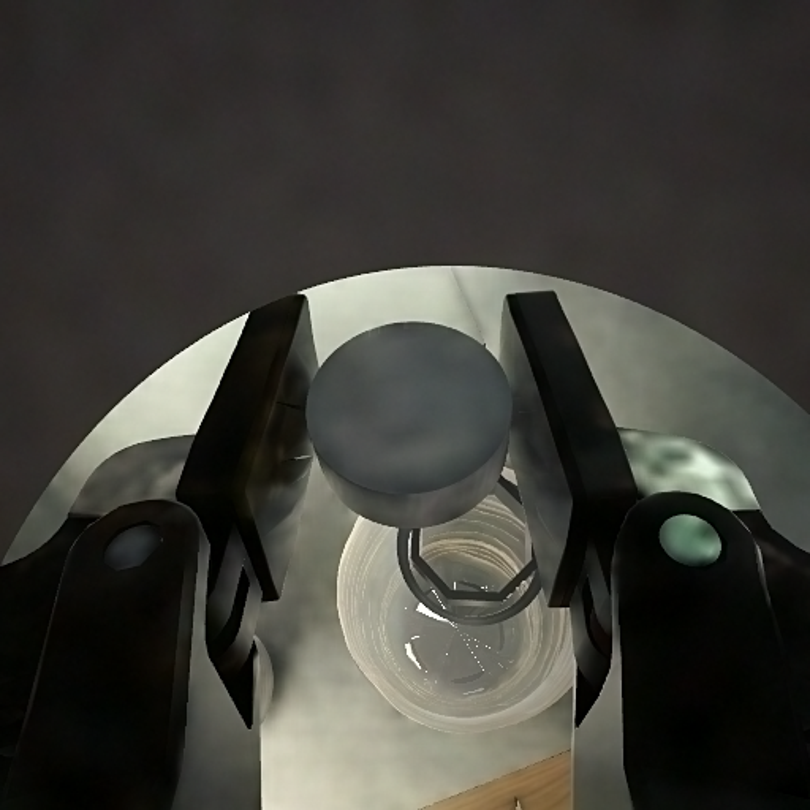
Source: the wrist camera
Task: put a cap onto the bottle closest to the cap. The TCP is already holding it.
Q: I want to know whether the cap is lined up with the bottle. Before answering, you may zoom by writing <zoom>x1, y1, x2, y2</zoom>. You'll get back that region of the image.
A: <zoom>130, 270, 560, 700</zoom>
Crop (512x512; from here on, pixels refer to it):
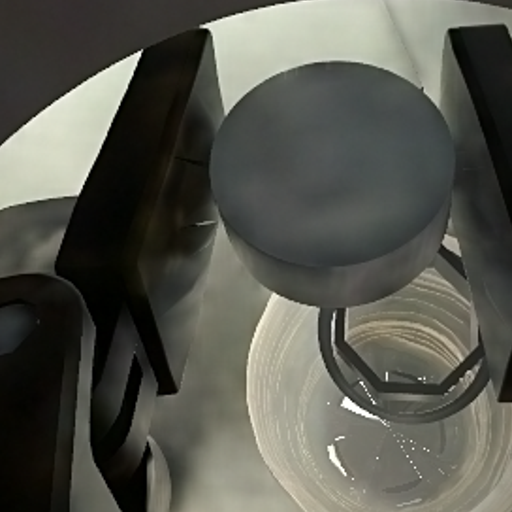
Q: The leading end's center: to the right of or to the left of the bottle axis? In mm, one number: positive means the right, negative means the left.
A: -10
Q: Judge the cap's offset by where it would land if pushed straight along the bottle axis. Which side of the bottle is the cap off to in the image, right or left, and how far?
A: Left, 10 mm
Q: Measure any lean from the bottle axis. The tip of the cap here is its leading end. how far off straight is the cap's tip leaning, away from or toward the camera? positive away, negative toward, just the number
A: -8°
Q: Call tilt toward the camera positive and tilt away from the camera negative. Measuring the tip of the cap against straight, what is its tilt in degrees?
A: +8°
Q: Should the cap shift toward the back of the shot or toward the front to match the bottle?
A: Toward the front
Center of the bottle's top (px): [410, 314]
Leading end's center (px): [336, 202]
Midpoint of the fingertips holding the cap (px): [332, 87]
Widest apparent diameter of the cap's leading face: 224 px
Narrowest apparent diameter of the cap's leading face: 195 px
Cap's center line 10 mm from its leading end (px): [331, 158]
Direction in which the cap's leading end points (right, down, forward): [0.07, 0.55, 0.84]
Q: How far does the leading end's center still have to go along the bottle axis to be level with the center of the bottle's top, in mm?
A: Can't tell exactly when looking along the axis: probably 9 to 20 mm. A look from the side would help.
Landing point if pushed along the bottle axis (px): [342, 244]
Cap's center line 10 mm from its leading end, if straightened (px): [332, 169]
